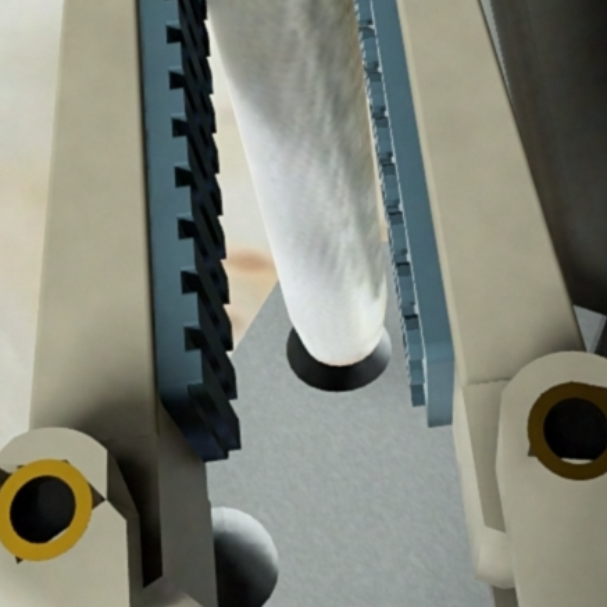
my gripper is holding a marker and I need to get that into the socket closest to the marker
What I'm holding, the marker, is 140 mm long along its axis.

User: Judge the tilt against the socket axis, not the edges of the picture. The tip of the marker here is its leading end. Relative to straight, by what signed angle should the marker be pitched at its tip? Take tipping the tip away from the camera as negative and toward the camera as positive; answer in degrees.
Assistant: +10.9°

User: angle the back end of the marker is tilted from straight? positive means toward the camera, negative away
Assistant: +10.9°

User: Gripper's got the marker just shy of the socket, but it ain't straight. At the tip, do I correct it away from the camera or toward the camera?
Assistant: Toward

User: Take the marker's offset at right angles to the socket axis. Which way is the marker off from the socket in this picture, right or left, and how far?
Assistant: Right, 0.7 mm

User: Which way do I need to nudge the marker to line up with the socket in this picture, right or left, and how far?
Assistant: Left, 0.7 mm

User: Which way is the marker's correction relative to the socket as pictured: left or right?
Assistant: Left

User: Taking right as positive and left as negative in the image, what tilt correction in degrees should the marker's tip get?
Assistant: -4.9°

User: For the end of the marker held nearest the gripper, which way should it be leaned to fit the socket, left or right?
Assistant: right

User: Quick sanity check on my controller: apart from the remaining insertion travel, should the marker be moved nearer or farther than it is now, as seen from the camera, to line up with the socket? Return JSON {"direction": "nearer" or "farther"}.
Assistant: {"direction": "farther"}

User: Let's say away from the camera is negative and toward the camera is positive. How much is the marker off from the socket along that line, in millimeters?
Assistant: +9.6 mm

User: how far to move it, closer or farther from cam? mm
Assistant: farther, 9.6 mm
